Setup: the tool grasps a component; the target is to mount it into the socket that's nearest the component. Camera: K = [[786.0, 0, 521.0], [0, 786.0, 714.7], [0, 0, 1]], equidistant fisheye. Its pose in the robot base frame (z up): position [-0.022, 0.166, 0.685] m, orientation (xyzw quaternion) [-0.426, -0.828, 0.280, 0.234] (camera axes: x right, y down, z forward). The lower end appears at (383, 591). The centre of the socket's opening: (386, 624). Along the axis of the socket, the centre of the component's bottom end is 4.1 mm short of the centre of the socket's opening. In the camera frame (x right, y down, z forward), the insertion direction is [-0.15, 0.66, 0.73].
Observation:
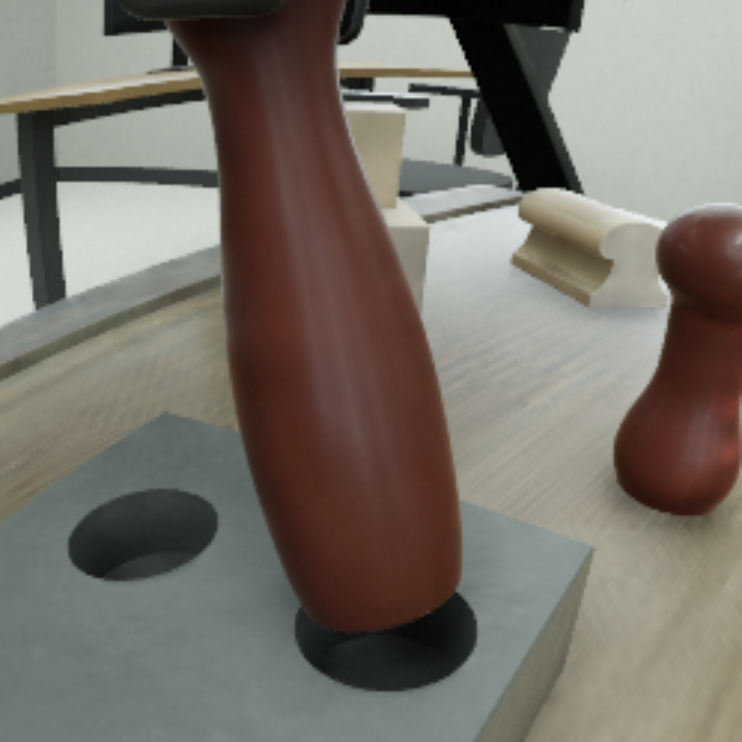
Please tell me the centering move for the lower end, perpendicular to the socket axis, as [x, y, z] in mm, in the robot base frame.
[0.1, 0.6, 0.0]
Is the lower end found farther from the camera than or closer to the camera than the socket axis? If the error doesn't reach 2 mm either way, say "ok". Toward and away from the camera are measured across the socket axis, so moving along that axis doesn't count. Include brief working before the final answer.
Lower end at (383, 591), socket at (386, 624)
Gap along the axis ≈ 4.1 mm
Pushed straight in, it lands at (382, 621)
Its miss has a component of 2.9 px farther from the camera
Scale that way ≈ 6.31 px/mm
Offset = 2.9 / 6.31 = 0.5 mm
So: ok
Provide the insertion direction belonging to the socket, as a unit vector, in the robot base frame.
[0.00, 0.00, -1.00]
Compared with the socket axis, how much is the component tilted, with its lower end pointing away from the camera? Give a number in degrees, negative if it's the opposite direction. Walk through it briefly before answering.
If it were straight, the component would be seen about 51° from end-on
It's seen about 63° from end-on
Its back end leans 63 - 51 = 12° farther from the camera, so its lower end points closer to the camera
So: -12
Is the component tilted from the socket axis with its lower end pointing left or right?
Right
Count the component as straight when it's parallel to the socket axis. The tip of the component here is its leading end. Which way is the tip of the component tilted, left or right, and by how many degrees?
Right, 14 degrees
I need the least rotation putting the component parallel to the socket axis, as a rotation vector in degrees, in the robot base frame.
[-18, 0, 0]
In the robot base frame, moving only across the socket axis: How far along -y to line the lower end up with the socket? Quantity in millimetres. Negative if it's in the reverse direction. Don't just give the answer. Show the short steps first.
Move right ≈ 0.4 mm, along [-0.62, 0.79, 0.00]
Move farther from the camera ≈ -0.5 mm, along [-0.79, -0.62, 0.00]
y: 0.4 × 0.79 + -0.5 × -0.62 = 0.6 mm
So: -0.6
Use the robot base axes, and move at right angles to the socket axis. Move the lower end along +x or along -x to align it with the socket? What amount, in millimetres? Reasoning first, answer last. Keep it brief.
Move right ≈ 0.4 mm, along [-0.62, 0.79, 0.00]
Move farther from the camera ≈ -0.5 mm, along [-0.79, -0.62, 0.00]
x: 0.4 × -0.62 + -0.5 × -0.79 = 0.1 mm
So: 0.1 mm +x
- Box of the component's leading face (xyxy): [304, 552, 464, 637]
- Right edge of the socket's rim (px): (477, 627)
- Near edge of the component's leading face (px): (377, 635)
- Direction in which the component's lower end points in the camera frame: [0.12, 0.78, 0.62]
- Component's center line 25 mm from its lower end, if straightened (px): (396, 363)
